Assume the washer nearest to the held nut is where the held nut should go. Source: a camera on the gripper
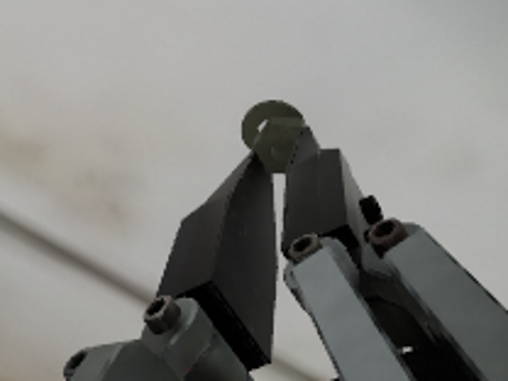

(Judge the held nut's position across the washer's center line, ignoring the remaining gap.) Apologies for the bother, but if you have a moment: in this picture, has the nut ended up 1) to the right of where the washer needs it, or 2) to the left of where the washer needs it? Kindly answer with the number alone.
1

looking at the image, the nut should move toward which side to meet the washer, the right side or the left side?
the left side
